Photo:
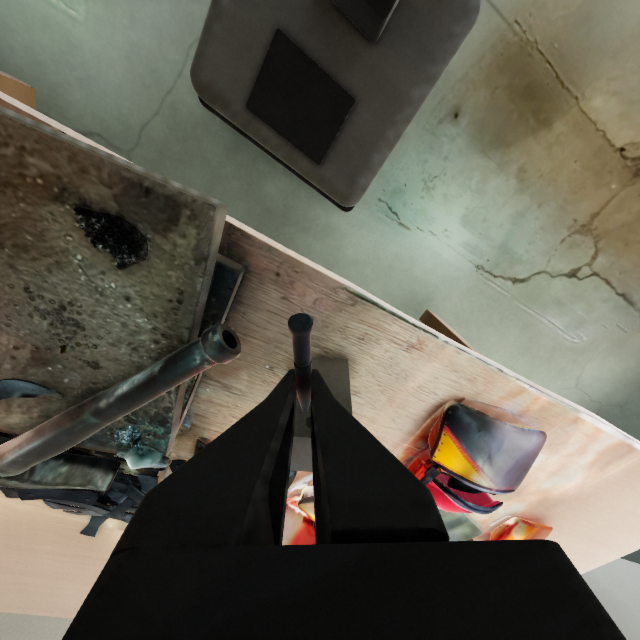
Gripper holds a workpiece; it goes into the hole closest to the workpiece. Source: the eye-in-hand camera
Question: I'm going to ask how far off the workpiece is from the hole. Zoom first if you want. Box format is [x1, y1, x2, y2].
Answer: [250, 350, 350, 450]
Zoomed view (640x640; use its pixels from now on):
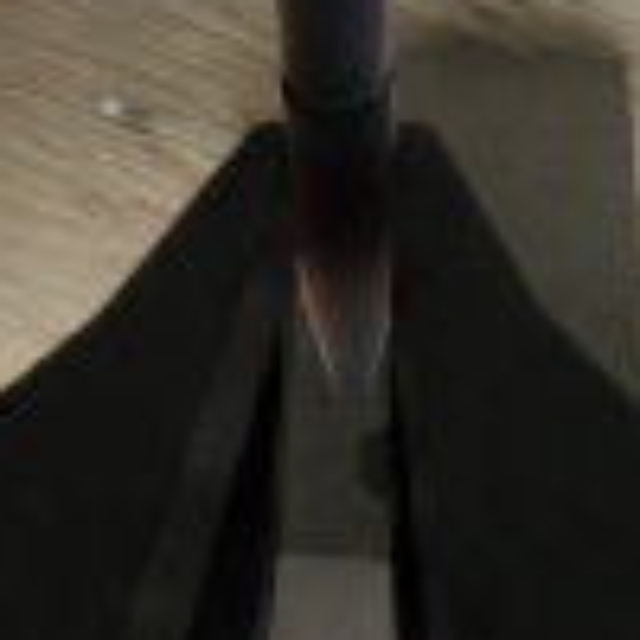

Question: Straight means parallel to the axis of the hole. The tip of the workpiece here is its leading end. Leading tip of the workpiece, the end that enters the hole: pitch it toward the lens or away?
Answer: Toward the lens

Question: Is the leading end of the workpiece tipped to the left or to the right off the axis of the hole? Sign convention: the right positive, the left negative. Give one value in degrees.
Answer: +1
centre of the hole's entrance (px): [398, 460]
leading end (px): [353, 390]
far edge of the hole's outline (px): [398, 422]
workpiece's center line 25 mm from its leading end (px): [347, 263]
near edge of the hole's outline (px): [399, 500]
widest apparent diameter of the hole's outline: 94 px
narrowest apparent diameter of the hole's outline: 78 px
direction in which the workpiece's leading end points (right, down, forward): [-0.02, 0.69, 0.72]
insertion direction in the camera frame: [-0.03, 0.89, 0.45]
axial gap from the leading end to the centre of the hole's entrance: 10 mm
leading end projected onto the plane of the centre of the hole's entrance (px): [353, 462]
